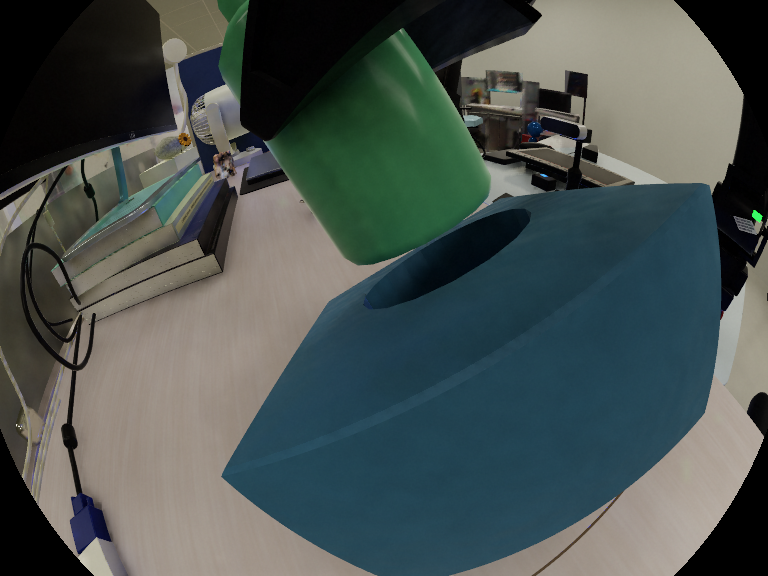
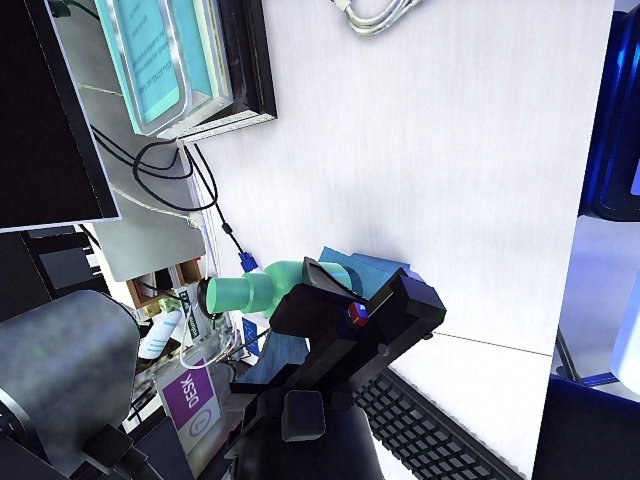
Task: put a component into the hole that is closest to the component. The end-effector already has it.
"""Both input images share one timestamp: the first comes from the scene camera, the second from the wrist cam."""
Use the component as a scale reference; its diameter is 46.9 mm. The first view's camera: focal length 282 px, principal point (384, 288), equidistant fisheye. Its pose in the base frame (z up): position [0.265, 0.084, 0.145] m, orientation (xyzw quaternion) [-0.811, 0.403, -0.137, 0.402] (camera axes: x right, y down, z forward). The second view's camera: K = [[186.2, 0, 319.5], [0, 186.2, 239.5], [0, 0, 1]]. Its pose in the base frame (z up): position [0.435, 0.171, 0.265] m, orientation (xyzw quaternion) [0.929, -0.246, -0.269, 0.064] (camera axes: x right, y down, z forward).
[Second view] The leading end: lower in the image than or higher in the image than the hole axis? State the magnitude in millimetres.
3 mm higher

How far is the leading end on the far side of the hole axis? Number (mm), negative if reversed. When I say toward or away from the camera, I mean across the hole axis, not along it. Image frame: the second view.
0

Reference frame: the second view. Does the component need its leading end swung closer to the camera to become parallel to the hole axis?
no

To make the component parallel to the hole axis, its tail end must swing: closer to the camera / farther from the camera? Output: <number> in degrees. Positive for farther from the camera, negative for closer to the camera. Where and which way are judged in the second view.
-3
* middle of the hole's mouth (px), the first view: (443, 253)
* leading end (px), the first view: (417, 217)
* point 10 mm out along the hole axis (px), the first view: (426, 222)
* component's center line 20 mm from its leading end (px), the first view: (381, 156)
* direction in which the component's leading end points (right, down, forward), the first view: [0.51, 0.77, 0.39]
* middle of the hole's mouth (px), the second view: (340, 290)
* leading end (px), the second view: (333, 286)
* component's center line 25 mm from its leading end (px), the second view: (315, 287)
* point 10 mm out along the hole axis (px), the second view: (334, 289)
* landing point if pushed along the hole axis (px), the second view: (340, 287)
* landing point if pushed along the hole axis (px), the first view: (438, 253)
